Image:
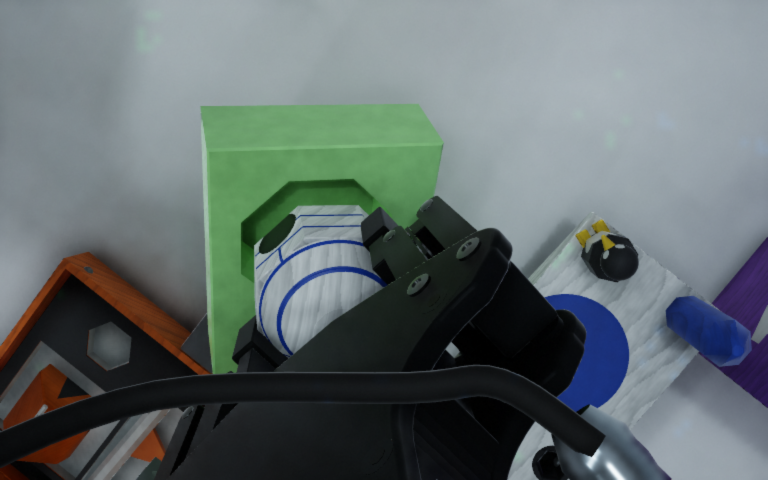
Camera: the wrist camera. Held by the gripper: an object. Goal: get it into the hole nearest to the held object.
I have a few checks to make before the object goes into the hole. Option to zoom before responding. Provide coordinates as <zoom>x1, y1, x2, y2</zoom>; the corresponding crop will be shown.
<zoom>160, 90, 430, 360</zoom>
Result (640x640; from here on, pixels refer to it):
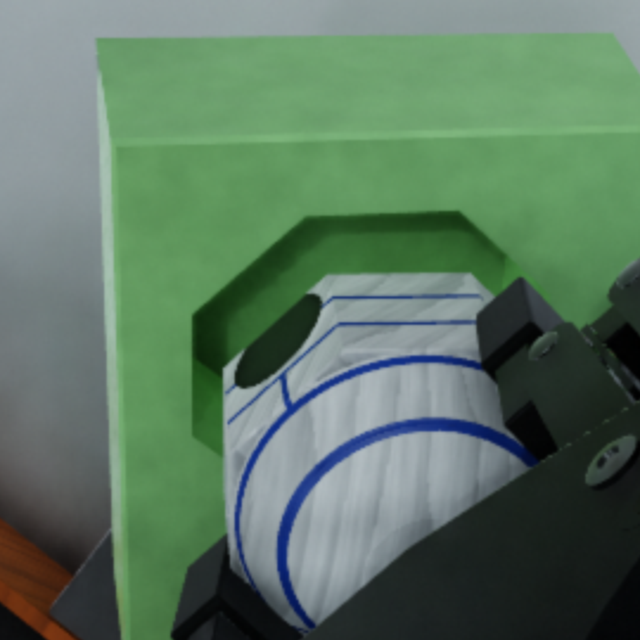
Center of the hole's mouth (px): (371, 365)
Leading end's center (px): (392, 424)
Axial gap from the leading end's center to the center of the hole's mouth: 9.1 mm
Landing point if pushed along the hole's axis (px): (377, 377)
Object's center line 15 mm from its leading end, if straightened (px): (419, 510)

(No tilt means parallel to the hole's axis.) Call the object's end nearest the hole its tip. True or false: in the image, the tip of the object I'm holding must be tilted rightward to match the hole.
False

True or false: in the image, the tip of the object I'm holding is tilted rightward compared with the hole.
True

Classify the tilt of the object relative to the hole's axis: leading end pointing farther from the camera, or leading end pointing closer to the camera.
Farther

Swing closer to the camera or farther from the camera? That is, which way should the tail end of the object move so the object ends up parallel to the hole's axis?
Farther

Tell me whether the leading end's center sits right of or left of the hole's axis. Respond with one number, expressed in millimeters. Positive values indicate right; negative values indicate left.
0.2

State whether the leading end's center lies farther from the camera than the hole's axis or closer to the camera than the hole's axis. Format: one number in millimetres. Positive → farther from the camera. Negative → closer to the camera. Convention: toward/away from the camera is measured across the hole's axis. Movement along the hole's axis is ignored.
2.0
